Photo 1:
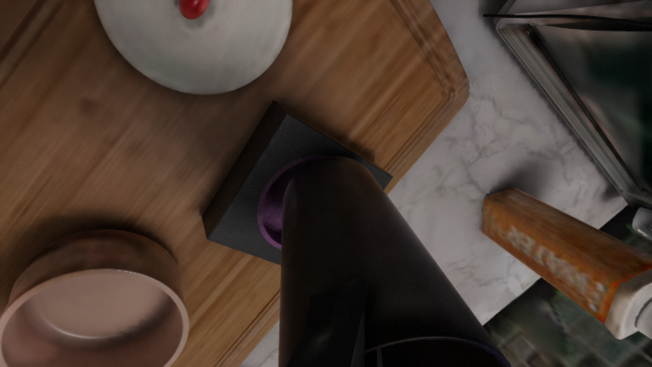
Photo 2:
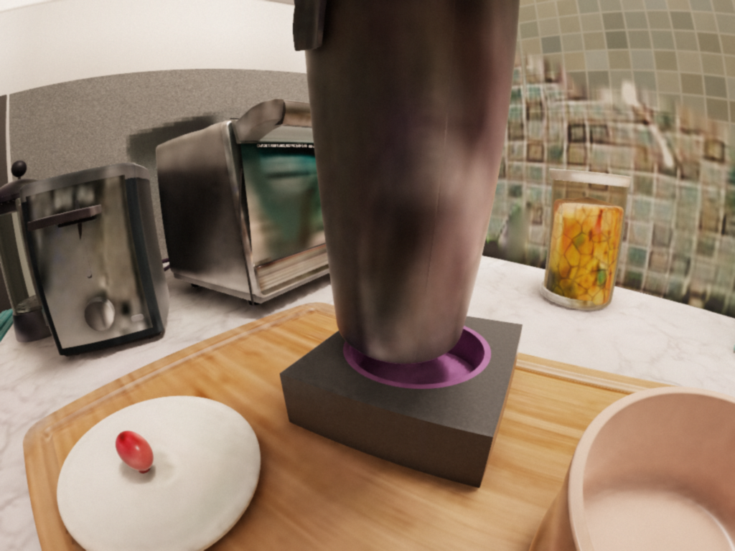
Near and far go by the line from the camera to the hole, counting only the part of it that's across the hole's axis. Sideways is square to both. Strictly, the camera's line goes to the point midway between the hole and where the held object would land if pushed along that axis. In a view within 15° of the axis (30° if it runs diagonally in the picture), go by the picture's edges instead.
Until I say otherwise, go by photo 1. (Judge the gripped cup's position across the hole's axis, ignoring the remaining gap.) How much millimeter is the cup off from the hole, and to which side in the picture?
14.9 mm to the right

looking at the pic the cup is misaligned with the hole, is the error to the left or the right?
to the right

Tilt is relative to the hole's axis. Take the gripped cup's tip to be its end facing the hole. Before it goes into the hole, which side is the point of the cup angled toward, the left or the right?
It's angled toward the right.
